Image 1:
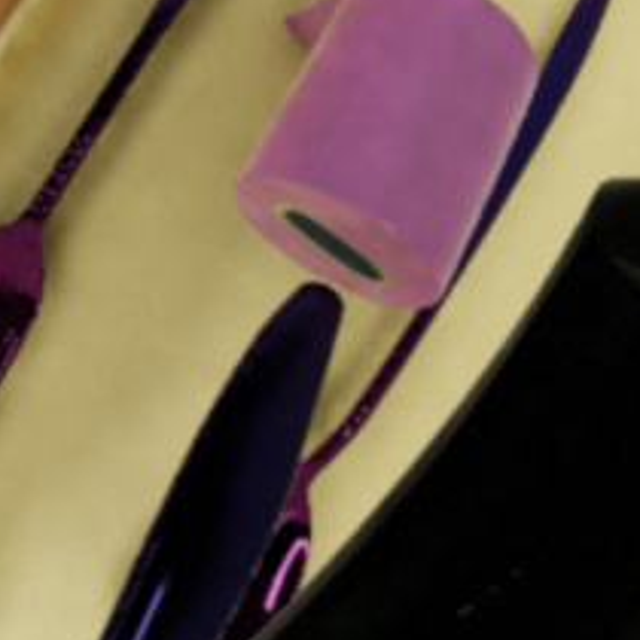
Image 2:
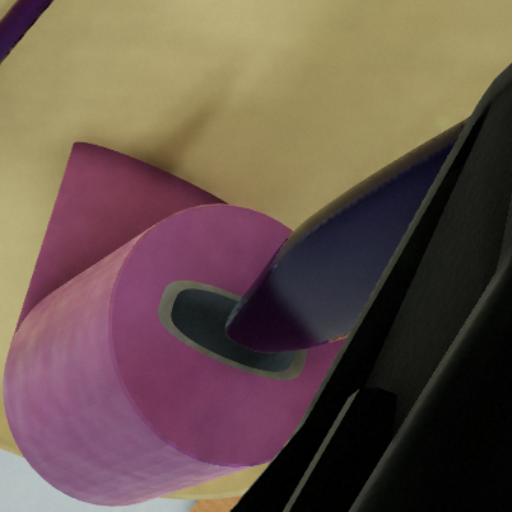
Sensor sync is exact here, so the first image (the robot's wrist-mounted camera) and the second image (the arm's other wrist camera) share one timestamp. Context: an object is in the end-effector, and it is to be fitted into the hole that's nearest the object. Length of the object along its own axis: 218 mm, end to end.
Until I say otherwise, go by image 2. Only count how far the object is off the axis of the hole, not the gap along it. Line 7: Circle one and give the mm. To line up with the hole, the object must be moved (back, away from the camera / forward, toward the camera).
Back, away from the camera, 2.6 mm

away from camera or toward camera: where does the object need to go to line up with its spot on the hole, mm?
away from camera, 2.6 mm

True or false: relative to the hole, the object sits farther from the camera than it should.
False

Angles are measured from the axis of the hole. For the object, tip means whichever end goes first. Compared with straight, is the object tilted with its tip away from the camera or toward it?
It's tilted with its tip away from the camera.

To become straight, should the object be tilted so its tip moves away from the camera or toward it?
It should be tilted so its tip moves toward the camera.

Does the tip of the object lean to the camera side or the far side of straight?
It leans to the far side, by 4°.

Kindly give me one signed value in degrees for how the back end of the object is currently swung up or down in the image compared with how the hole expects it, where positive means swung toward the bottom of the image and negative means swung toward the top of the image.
-3°

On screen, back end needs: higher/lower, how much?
Lower, 3°

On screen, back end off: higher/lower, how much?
Higher, 3°

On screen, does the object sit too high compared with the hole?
No
